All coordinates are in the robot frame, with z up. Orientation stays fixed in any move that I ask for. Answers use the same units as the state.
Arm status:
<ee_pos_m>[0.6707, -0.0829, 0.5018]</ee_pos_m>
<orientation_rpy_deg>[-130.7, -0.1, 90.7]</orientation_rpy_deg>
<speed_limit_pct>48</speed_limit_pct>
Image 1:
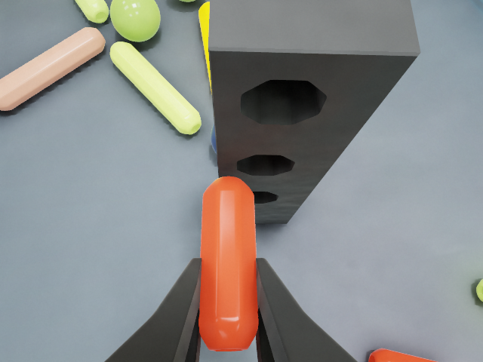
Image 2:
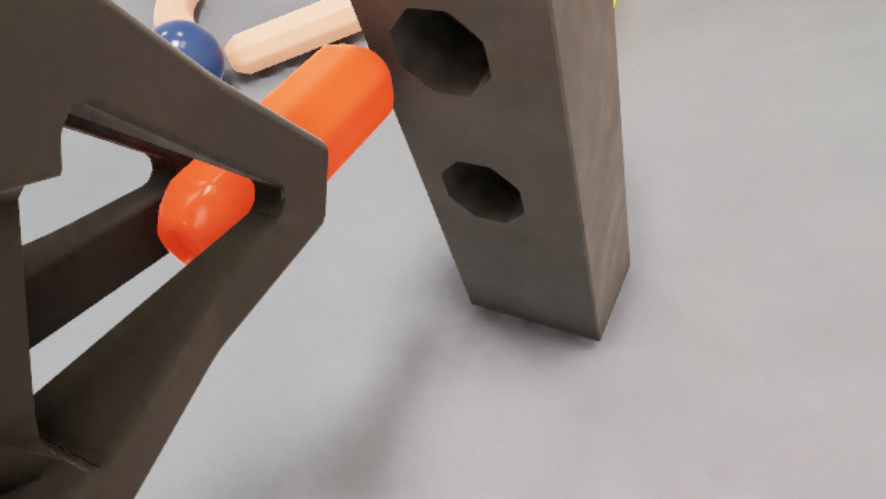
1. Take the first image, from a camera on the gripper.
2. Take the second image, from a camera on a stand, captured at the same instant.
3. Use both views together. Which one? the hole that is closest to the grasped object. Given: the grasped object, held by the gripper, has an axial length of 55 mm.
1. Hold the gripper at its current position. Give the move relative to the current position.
[0.0000, 0.0000, 0.0000]
